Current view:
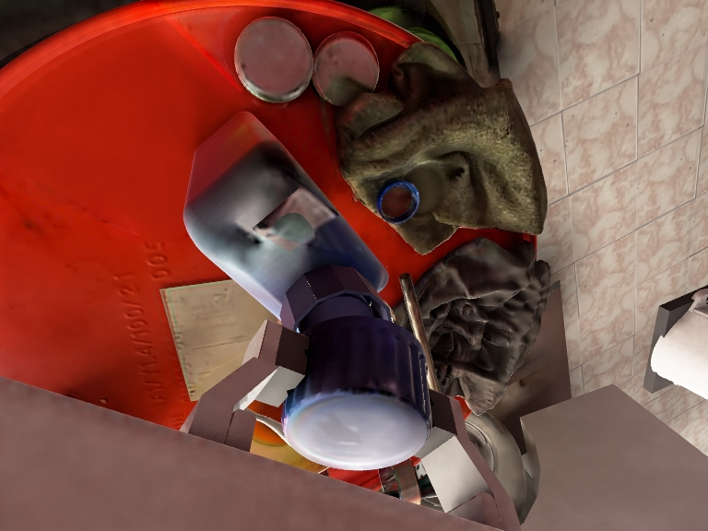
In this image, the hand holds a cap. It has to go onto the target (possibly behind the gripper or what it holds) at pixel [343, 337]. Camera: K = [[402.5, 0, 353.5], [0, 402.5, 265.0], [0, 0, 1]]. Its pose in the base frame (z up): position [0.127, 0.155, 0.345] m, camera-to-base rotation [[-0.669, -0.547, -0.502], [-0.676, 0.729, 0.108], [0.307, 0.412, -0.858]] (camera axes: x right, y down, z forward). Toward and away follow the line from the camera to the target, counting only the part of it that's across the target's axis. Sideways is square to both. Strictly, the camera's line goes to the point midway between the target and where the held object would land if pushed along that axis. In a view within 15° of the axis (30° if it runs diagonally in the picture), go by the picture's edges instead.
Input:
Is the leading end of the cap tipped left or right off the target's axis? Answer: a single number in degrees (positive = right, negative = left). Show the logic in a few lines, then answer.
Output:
Leading end at (357, 365)
20 mm back along its center line: (356, 416)
If it were straight, that would be at (377, 405)
The difference has a component of 23.6 px left
At about 3.23 px/mm, that's 23.6 / 3.23 = 7.3 mm
Its tail end leans asin(7.3 / 20) = 21° that way, so its leading end points right
=> 21
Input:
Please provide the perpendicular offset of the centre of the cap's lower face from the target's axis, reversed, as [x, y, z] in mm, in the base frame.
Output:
[-0.1, 0.0, 0.0]
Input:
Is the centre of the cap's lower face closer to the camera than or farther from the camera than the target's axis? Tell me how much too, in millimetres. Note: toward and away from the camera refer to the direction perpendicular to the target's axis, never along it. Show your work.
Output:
Leading end at (357, 365), target at (343, 337)
Gap along the axis ≈ 17.3 mm
Pushed straight on, it lands at (343, 337)
Its miss has a component of 0.1 px closer to the camera
Scale that way ≈ 2.02 px/mm
Offset = 0.1 / 2.02 = 0.0 mm
=> 0.0 mm
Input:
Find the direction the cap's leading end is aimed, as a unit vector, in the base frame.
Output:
[-0.08, -0.36, -0.93]
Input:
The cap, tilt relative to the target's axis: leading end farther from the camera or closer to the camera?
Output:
Closer
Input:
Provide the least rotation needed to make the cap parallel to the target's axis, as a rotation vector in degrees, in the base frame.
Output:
[21, -5, 0]
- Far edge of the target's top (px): (361, 373)
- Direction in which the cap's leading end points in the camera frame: [0.02, -0.60, 0.80]
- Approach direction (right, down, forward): [-0.31, -0.41, 0.86]
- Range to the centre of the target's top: 16.0 cm
